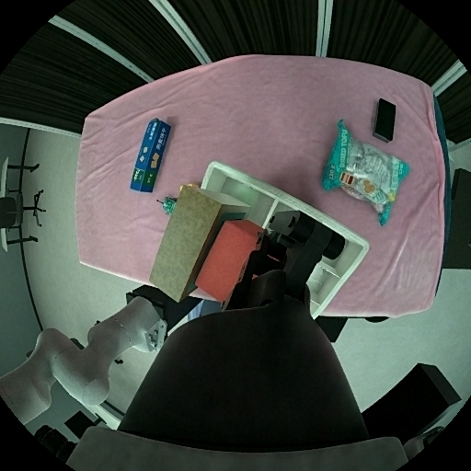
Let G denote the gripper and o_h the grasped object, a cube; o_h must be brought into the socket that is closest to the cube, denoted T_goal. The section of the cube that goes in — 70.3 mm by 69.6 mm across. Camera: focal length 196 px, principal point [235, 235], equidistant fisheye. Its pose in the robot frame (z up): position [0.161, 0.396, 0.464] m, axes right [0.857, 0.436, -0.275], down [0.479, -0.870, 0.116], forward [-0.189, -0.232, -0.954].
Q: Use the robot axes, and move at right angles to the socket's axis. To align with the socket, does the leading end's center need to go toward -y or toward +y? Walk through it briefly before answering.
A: Move toward the bottom of the picture ≈ 1.6 mm, along [0.00, -0.95, 0.33]
Move further from the camera ≈ 11.0 mm, along [0.00, -0.33, -0.95]
y: 1.6 × -0.95 + 11.0 × -0.33 = -5.2 mm
Answer: -y

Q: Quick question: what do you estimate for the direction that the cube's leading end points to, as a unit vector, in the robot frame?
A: [-1.00, 0.02, -0.07]

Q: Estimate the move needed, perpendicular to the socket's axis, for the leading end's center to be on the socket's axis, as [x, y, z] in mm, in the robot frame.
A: [0.0, -5.1, -9.9]

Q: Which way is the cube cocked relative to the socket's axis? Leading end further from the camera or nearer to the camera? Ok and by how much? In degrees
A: Further, 3 degrees

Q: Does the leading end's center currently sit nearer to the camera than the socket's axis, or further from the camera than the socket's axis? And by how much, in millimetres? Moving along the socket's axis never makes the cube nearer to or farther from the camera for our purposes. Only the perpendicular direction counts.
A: Can't tell exactly from this view: probably between 28.0 mm nearer and 7.0 mm nearer. A closer look or another angle would help.

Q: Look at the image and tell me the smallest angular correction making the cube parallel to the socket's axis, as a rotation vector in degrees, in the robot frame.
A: [0, 4, 1]

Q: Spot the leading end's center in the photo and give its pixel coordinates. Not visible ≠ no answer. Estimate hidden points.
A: [222, 248]

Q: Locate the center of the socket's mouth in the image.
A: [219, 248]

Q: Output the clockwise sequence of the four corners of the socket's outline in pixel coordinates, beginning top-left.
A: [222, 221], [242, 218], [218, 266], [192, 284]

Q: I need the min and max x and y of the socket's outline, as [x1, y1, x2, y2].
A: [192, 218, 242, 284]

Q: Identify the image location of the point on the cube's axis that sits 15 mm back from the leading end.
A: [234, 255]

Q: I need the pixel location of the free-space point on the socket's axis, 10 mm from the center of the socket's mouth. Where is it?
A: [227, 252]

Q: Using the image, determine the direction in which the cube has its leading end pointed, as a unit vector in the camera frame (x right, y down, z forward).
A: [-0.83, -0.50, 0.25]

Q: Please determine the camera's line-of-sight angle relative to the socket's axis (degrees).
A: 77 degrees

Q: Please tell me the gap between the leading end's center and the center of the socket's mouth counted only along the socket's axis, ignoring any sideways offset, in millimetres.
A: 5.5 mm

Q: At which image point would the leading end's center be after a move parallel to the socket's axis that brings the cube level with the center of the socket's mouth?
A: [218, 245]

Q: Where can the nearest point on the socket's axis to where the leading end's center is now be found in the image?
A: [223, 250]

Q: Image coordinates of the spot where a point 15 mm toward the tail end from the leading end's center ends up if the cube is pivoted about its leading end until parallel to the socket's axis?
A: [235, 255]
